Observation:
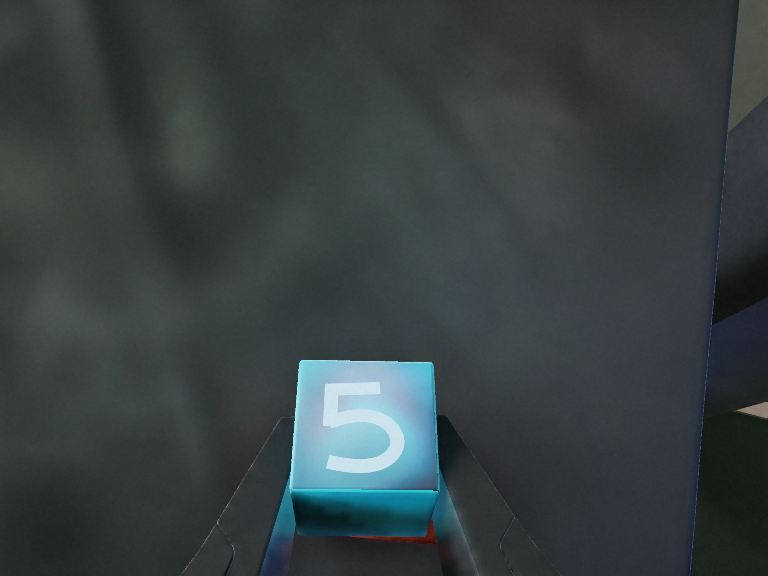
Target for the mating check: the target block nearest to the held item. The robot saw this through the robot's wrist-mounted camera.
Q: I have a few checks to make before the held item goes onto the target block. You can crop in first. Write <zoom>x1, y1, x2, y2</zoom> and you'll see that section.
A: <zoom>160, 236, 500, 576</zoom>
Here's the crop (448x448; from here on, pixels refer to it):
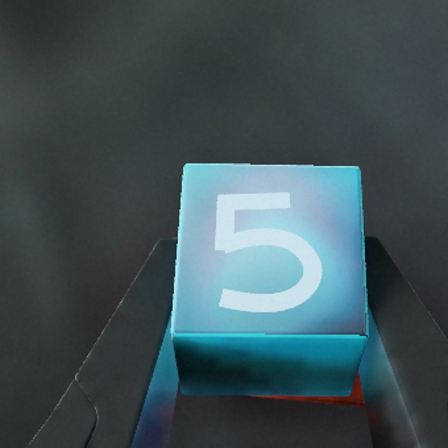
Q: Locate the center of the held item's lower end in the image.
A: (267, 314)
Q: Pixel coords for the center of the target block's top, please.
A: (296, 318)
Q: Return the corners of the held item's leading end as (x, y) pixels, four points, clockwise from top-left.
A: (191, 239), (345, 242), (350, 397), (180, 395)
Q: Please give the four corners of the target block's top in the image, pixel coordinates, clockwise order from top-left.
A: (228, 232), (378, 249), (367, 409), (209, 392)
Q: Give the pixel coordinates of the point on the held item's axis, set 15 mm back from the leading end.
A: (269, 282)
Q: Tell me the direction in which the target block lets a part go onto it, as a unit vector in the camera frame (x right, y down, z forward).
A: [-0.10, 0.32, 0.94]
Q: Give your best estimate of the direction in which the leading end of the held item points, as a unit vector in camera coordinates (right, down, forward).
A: [-0.05, 0.59, 0.81]
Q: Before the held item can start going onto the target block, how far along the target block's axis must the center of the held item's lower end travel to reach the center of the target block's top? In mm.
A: Hard to tell from nearly end-on: probably 4 to 23 mm. A look from the side would help.
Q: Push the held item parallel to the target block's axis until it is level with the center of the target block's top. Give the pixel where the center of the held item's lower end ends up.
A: (264, 317)
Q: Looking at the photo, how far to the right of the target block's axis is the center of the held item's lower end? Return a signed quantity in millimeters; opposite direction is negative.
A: -6
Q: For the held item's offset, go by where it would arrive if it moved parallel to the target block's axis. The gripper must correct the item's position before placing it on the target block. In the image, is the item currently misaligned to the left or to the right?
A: To the left
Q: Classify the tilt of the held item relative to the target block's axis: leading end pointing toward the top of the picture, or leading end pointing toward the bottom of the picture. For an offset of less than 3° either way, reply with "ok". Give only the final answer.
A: Down
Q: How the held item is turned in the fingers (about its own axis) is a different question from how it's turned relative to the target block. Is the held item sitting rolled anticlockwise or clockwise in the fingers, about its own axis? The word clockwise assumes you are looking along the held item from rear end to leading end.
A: Clockwise
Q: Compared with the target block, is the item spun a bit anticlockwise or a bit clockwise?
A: anticlockwise
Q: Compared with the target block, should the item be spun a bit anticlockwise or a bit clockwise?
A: clockwise
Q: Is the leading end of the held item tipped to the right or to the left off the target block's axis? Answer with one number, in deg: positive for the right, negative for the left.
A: 2.7
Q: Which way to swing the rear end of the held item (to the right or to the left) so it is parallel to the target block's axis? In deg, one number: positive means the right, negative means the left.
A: 2.7
